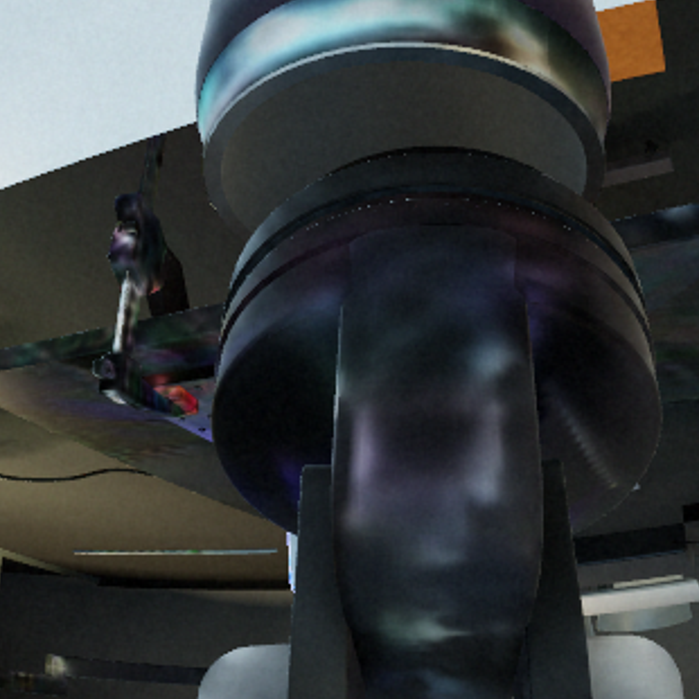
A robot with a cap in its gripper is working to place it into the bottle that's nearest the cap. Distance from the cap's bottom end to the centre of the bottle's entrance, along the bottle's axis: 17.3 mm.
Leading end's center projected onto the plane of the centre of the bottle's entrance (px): [431, 225]

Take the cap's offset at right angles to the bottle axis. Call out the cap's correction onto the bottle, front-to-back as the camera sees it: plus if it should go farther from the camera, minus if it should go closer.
-12.9 mm

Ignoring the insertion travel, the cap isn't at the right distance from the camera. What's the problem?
It's too far from the camera.
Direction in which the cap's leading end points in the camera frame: [0.03, -0.63, 0.78]
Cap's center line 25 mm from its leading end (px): [435, 398]
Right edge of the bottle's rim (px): [585, 186]
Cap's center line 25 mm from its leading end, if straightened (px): [437, 423]
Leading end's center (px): [434, 300]
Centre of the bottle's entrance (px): [404, 189]
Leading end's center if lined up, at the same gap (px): [405, 268]

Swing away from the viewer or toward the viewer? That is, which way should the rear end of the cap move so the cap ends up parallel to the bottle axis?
Away

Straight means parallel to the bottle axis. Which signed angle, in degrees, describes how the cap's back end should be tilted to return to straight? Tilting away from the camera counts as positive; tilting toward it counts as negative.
+21°
